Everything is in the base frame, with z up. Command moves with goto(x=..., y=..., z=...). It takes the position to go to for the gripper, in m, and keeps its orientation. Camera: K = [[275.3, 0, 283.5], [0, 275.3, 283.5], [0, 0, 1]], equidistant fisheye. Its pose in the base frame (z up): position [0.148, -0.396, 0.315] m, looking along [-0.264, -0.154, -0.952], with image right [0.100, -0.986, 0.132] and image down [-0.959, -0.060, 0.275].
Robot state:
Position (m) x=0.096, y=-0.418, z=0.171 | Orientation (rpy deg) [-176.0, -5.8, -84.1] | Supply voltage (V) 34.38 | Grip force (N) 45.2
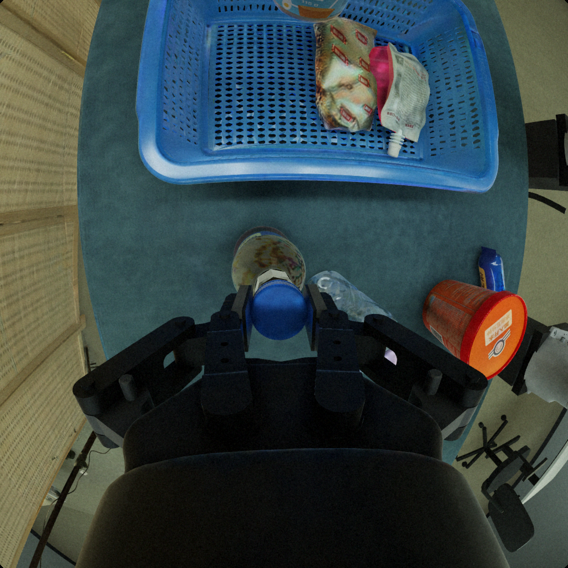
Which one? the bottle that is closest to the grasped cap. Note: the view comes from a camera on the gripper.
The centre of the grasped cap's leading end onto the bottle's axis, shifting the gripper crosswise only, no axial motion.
goto(x=0.099, y=-0.418, z=0.171)
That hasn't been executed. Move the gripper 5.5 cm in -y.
goto(x=0.096, y=-0.473, z=0.171)
